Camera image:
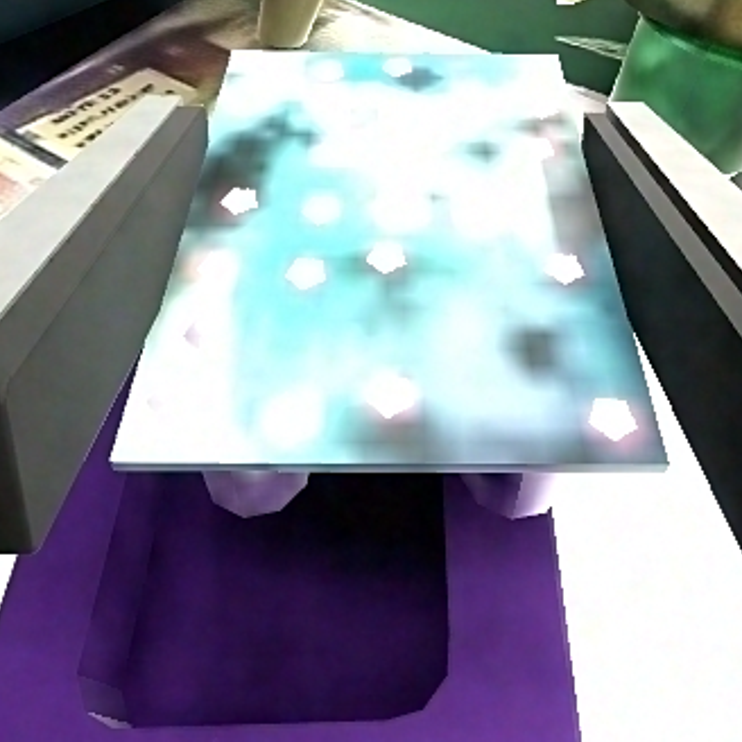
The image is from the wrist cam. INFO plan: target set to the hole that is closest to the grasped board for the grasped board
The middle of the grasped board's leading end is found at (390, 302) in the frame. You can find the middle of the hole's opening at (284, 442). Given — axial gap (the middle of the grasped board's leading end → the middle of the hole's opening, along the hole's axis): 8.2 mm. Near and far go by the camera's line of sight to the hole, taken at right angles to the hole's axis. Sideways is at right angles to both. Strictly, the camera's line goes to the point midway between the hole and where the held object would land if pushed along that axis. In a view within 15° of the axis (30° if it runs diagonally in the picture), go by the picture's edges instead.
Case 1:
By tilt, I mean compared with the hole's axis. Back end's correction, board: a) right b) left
b
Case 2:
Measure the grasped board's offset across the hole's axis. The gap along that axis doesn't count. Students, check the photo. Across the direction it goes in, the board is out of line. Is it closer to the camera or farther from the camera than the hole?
Farther
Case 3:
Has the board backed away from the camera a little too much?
Yes
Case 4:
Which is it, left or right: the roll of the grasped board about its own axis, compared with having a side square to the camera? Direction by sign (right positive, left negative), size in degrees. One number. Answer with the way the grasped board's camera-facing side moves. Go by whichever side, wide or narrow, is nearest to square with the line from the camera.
-1
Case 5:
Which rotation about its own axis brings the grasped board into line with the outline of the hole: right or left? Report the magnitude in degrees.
0 deg
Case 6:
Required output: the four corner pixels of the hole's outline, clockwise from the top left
(178, 265), (436, 246), (452, 724), (62, 728)
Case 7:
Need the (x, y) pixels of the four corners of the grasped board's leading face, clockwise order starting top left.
(271, 156), (516, 160), (572, 528), (194, 521)
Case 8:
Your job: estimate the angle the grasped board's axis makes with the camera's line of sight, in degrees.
35
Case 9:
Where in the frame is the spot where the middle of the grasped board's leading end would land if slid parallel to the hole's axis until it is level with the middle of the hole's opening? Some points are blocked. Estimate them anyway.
(399, 336)
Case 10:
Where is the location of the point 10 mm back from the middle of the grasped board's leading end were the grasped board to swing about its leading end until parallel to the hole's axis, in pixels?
(376, 254)
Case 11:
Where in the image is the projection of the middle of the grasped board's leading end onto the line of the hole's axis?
(265, 413)
